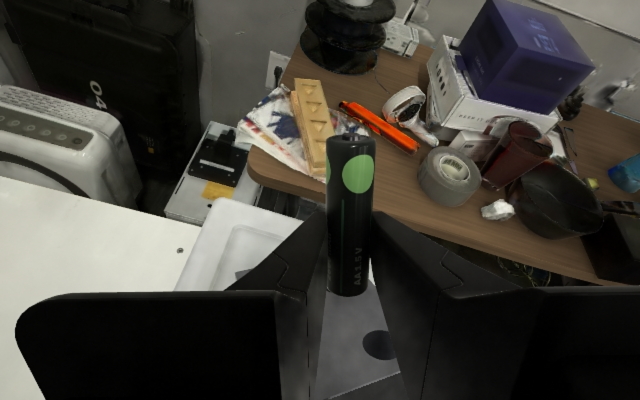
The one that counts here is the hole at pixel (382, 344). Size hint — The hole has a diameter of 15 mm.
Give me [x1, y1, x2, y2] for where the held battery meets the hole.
[140, 70, 470, 400]
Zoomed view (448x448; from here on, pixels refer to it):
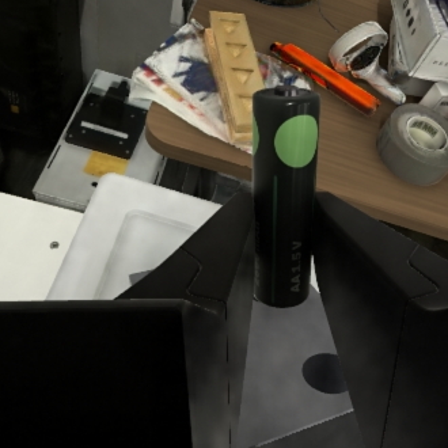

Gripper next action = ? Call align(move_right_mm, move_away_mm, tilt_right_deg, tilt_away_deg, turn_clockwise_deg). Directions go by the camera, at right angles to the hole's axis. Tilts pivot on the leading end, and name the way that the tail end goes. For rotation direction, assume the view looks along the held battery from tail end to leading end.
align(13.5, 6.6, 0, 0, 0)

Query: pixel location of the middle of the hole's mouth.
(328, 372)

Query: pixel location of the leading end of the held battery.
(280, 291)

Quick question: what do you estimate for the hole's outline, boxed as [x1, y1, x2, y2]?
[302, 353, 356, 394]

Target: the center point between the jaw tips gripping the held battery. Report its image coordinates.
(277, 213)

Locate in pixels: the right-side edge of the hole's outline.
(356, 375)

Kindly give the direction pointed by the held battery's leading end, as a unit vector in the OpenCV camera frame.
[0.01, 0.93, 0.37]

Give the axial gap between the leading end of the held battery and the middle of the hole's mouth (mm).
30.4

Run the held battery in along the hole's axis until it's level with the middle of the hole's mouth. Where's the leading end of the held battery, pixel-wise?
(278, 385)

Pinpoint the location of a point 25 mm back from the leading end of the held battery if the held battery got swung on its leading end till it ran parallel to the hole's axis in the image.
(282, 199)

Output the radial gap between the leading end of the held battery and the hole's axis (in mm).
15.1
